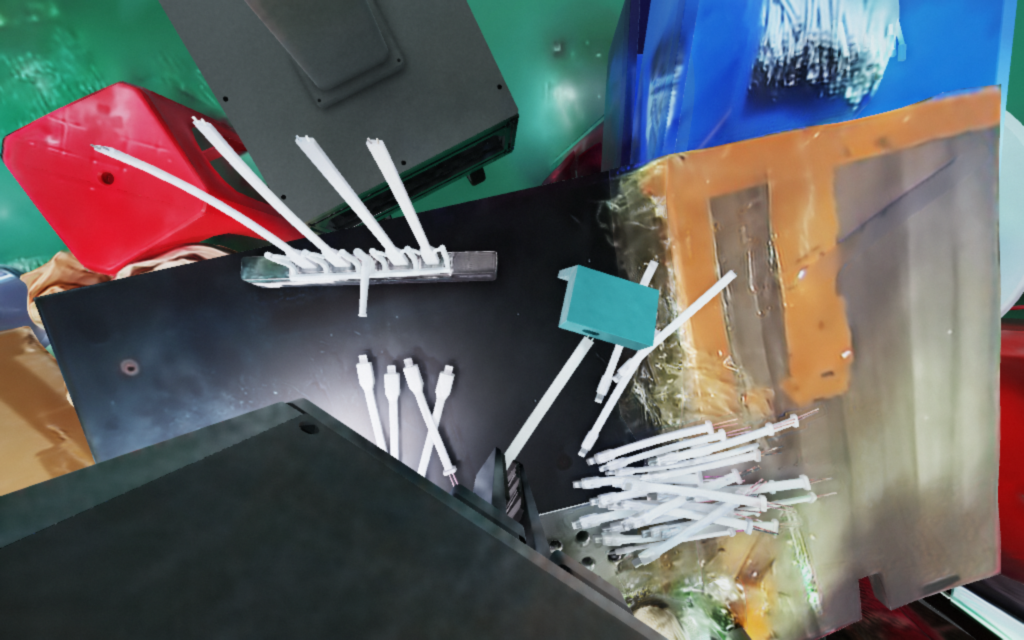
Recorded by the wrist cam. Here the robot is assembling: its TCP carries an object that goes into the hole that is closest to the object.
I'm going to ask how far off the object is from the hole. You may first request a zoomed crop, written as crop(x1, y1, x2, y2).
crop(550, 300, 650, 400)
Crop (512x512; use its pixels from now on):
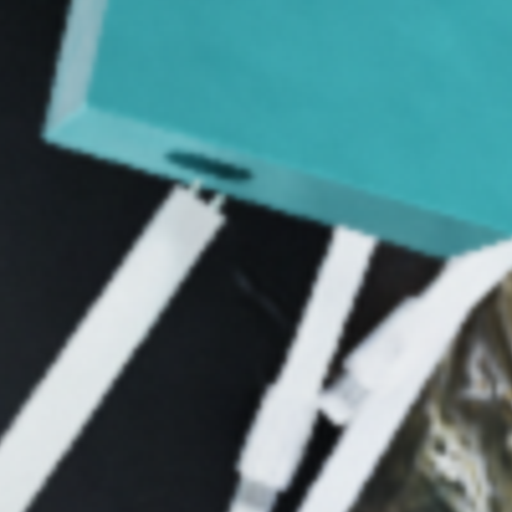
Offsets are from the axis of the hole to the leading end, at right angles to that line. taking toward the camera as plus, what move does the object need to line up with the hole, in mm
-4.6 mm
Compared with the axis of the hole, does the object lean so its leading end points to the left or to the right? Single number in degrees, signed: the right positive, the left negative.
22.0
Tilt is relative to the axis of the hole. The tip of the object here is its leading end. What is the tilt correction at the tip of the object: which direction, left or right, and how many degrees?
Left, 22.0°
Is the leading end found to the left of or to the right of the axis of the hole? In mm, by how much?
right, 0.6 mm
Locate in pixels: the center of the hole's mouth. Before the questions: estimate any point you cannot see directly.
(208, 166)
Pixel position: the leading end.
(210, 187)
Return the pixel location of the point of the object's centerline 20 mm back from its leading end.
(117, 329)
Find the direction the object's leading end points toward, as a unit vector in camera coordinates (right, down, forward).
[0.56, -0.83, 0.08]
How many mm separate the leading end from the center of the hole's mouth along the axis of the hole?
4.0 mm
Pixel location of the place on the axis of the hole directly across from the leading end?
(203, 198)
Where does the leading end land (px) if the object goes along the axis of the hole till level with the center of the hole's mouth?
(215, 155)
